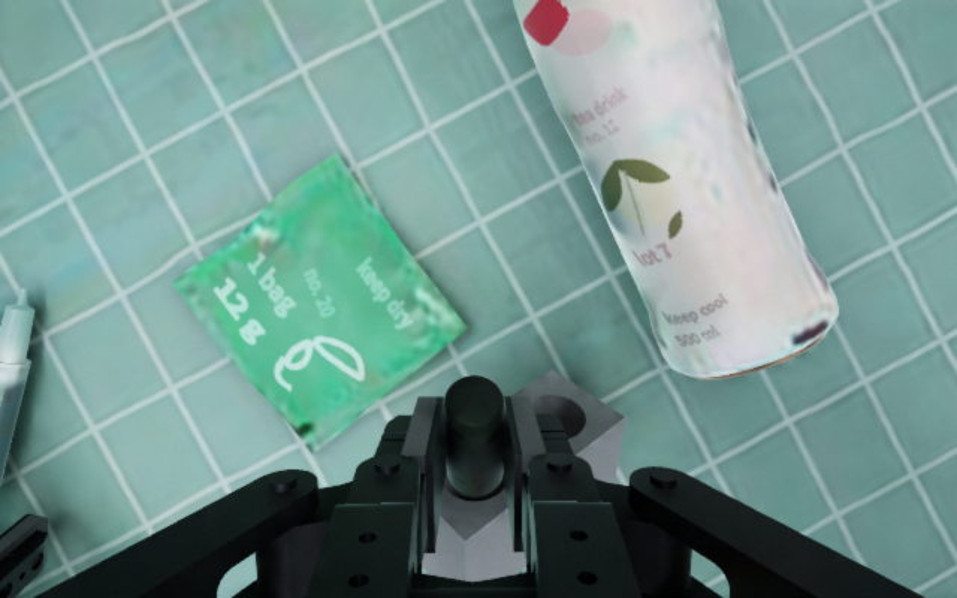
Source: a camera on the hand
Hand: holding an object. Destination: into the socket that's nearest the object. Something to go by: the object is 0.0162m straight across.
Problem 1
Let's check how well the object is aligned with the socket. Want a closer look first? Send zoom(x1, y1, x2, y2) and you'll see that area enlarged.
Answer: zoom(310, 228, 680, 598)
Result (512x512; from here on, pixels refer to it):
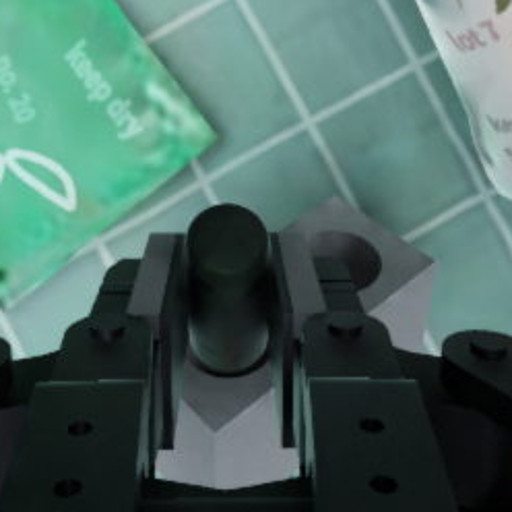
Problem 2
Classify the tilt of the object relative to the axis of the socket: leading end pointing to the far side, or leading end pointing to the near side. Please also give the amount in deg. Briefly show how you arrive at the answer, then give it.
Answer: Leading end at [228, 333]
30 mm back along its center line: [227, 268]
If it were straight, that would be at [227, 224]
The difference has a component of 37.3 px to the near side
At about 3.84 px/mm, that's 37.3 / 3.84 = 9.7 mm
Its tail end leans asin(9.7 / 30) = 19° that way, so its leading end points to the far side
Answer: 19° to the far side
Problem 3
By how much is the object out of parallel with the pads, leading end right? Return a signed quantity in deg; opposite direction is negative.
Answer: 0
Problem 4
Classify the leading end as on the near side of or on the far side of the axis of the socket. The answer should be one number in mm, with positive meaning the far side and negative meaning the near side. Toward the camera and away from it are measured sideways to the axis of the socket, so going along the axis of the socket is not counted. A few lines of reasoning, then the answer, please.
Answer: Leading end at [228, 333], socket at [228, 337]
Gap along the axis ≈ 13.2 mm
Pushed straight in, it lands at [229, 374]
Its miss has a component of 37.3 px to the near side
Scale that way ≈ 3.67 px/mm
Offset = 37.3 / 3.67 = 10.2 mm
Answer: -10.2
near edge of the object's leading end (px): [229, 372]
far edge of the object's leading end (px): [228, 296]
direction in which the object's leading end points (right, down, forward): [0.00, 0.61, 0.79]
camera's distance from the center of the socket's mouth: 19.4 cm
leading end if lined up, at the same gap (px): [227, 296]
